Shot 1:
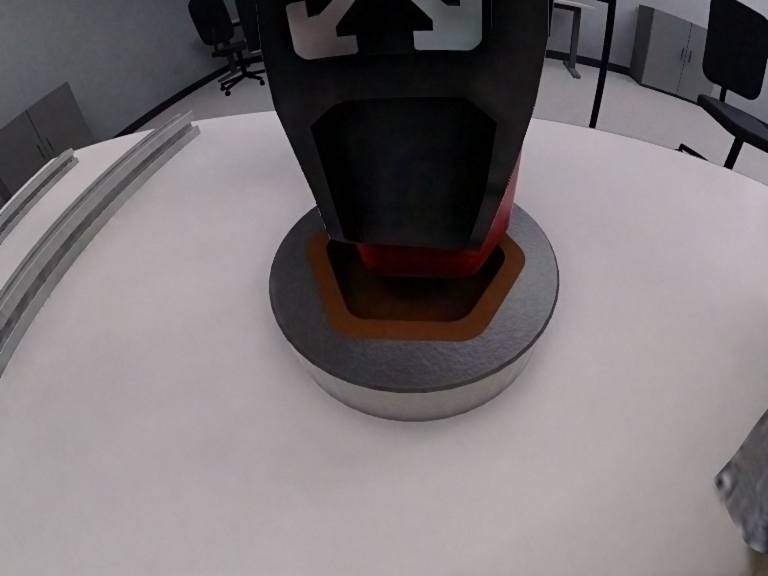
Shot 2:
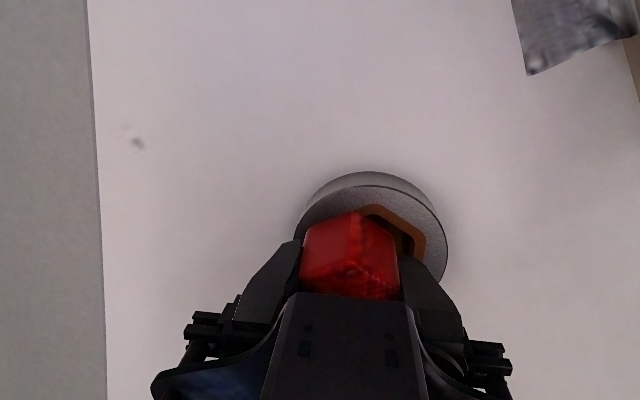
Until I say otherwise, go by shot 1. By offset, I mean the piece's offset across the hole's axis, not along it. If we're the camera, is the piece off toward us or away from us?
away from us
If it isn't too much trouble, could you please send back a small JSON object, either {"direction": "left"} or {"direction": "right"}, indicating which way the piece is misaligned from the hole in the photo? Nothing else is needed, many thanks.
{"direction": "right"}
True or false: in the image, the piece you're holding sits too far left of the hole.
False
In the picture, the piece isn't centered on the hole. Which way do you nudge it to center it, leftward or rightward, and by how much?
Leftward, 3.2 mm
